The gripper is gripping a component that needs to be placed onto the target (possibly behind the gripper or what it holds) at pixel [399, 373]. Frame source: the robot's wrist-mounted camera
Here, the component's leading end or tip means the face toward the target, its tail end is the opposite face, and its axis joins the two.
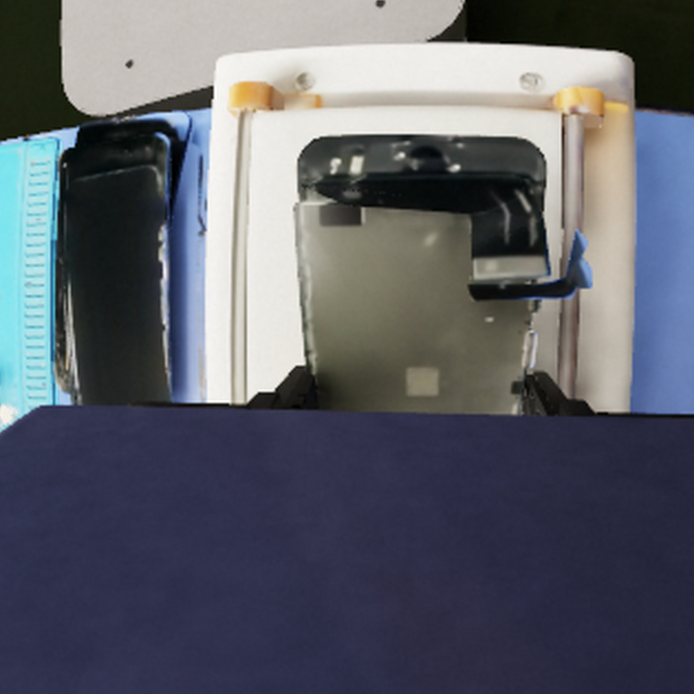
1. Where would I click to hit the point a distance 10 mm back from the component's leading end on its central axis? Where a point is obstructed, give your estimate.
(419, 393)

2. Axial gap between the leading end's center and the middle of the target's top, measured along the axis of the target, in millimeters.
Unclear from nearly end-on: probably 35 to 60 mm. A look from the side would settle it.

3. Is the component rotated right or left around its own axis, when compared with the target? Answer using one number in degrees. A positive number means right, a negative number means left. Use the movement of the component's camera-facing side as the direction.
1

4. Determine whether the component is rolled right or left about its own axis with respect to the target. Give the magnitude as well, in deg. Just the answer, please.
1° right

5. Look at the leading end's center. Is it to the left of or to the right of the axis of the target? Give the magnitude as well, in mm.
10.8 mm right

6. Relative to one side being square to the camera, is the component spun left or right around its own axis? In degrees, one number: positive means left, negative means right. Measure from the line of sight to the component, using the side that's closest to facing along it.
1

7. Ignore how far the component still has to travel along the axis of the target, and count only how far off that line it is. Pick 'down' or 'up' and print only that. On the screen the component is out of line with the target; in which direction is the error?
up

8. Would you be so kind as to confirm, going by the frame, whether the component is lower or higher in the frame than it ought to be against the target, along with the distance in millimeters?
Higher, 5.3 mm

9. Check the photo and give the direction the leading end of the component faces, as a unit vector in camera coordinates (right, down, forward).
[-0.03, -0.55, 0.83]

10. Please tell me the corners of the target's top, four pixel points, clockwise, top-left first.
(251, 110), (562, 108), (544, 625), (259, 614)

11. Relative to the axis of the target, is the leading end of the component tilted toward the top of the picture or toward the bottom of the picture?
up

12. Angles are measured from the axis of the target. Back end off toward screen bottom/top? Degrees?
Toward screen bottom, 25°

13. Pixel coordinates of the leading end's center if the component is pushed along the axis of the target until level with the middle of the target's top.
(429, 358)

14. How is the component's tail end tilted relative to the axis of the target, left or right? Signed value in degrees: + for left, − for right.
-3

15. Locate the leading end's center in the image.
(420, 373)
